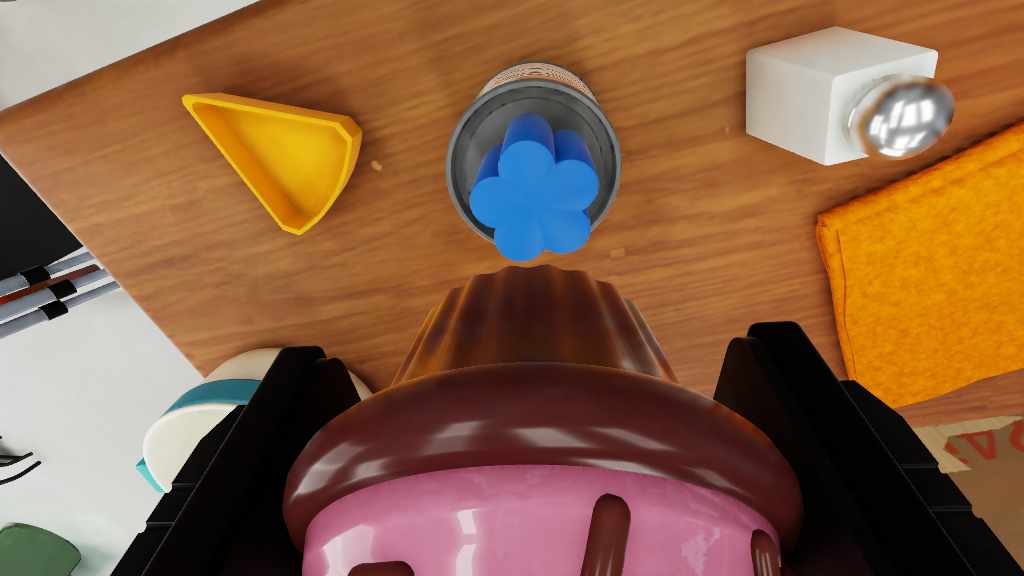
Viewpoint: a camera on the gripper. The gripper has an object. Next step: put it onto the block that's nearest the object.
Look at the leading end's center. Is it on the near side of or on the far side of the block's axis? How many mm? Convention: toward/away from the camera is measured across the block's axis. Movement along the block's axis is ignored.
near side, 6.8 mm
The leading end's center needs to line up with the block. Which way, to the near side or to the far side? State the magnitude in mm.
far side, 6.8 mm
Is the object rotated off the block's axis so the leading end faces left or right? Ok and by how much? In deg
left, 1 degree
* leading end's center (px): (533, 344)
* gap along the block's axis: 70.8 mm
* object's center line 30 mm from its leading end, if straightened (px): (530, 549)
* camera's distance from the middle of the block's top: 13.3 cm
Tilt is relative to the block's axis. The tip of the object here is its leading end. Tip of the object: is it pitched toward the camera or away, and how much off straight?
Toward, 10°
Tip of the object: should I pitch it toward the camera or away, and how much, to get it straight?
Away, 10°
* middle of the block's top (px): (535, 206)
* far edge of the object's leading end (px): (532, 405)
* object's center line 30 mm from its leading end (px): (537, 572)
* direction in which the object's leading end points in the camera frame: [0.03, -0.68, 0.73]
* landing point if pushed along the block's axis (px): (536, 184)
